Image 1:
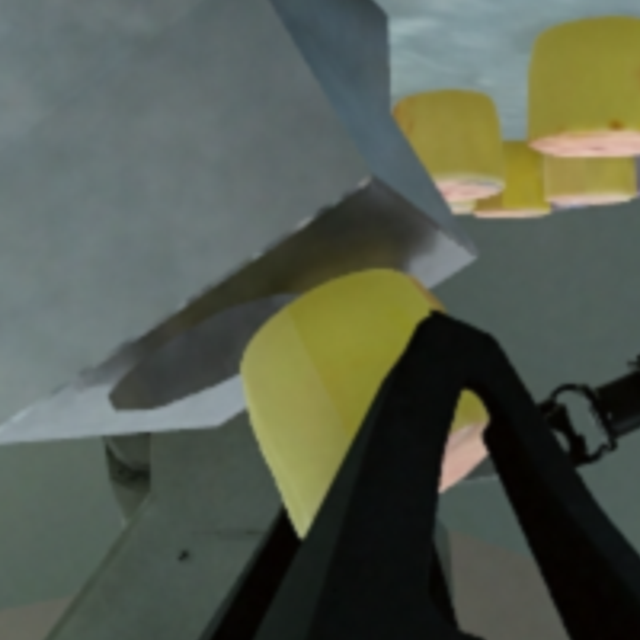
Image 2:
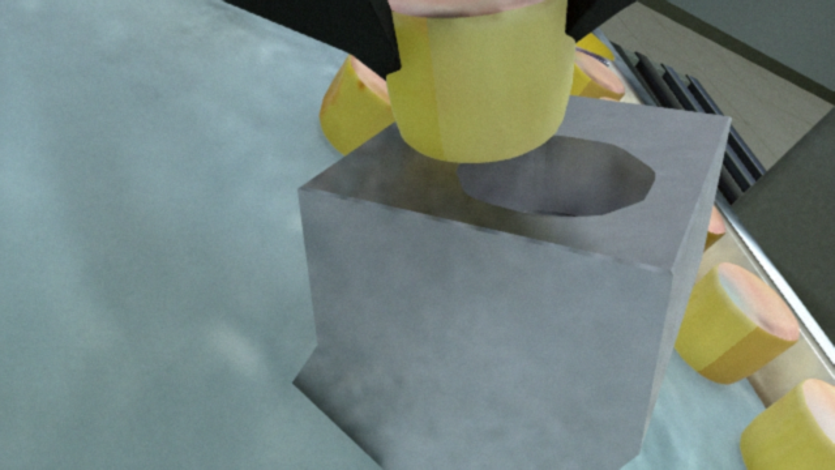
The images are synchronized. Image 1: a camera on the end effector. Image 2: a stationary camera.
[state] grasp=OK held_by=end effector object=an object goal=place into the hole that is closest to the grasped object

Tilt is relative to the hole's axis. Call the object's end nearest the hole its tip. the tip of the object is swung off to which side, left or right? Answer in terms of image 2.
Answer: right
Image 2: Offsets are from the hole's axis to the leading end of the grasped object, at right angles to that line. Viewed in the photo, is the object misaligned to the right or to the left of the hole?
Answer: Left
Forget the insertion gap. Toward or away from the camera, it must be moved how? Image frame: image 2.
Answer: Toward the camera
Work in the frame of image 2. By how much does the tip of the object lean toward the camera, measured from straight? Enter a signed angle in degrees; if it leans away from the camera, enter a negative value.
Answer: -7°
